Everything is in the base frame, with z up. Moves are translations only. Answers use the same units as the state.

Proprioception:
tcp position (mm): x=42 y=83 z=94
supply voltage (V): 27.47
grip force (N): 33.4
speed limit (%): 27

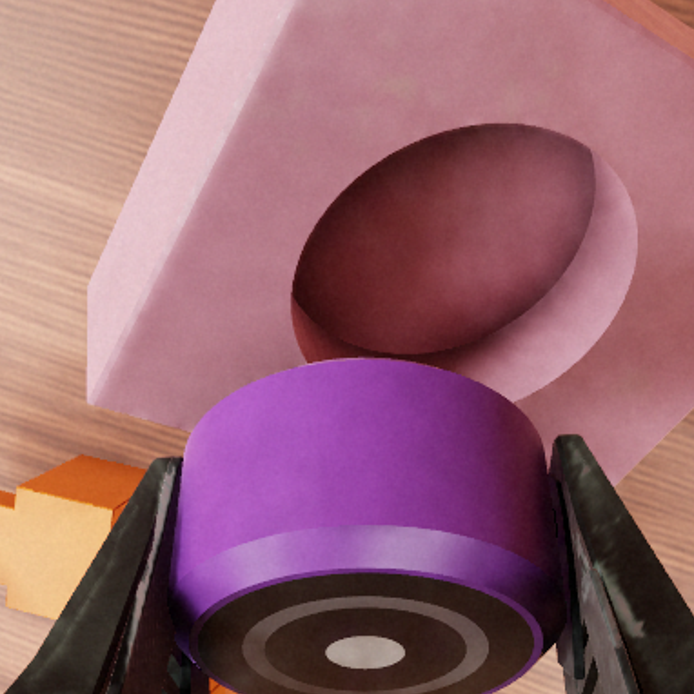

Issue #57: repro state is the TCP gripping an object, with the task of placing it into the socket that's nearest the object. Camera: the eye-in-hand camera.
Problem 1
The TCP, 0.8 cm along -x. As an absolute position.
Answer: x=34 y=83 z=94
